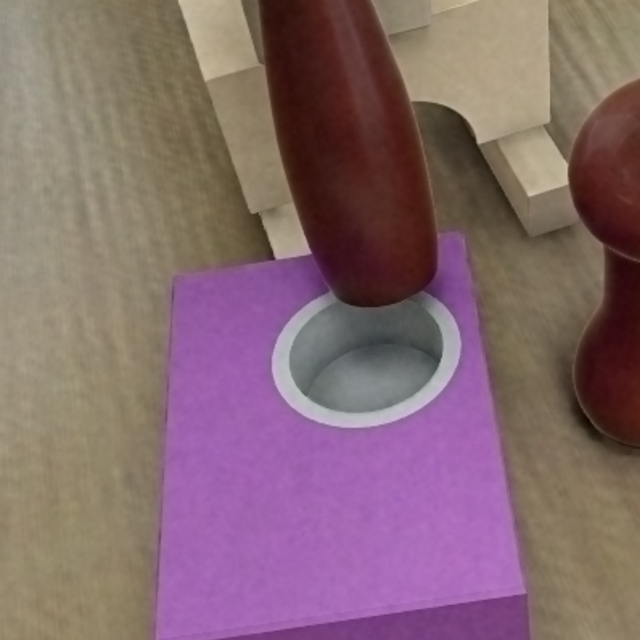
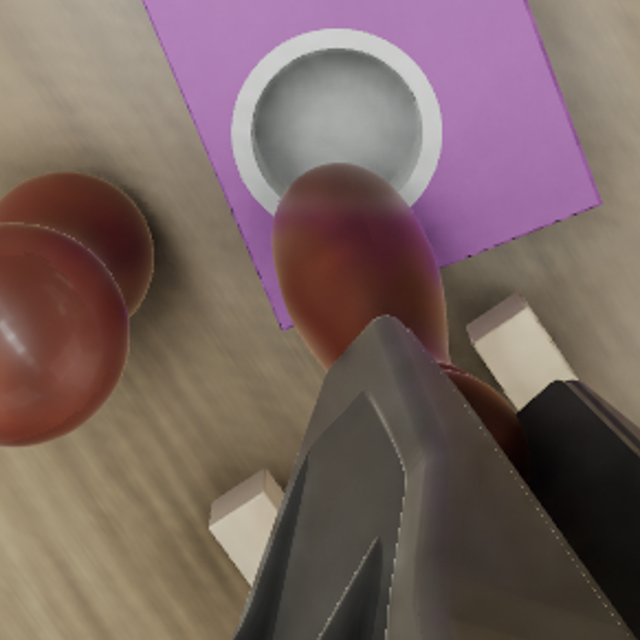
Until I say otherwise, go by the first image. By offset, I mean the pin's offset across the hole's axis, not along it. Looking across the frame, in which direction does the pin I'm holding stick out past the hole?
To the right.

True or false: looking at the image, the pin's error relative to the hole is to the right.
True

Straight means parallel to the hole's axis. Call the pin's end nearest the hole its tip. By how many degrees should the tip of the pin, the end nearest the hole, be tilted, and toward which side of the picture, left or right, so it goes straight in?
2° to the left

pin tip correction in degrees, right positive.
-2

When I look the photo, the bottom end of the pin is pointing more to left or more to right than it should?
right

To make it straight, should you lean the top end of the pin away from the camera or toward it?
toward

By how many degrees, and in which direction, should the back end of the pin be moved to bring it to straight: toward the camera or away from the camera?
11°, toward the camera

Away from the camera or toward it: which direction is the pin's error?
Away from the camera.

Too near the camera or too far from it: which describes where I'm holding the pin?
Too far from it.

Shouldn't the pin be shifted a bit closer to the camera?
Yes
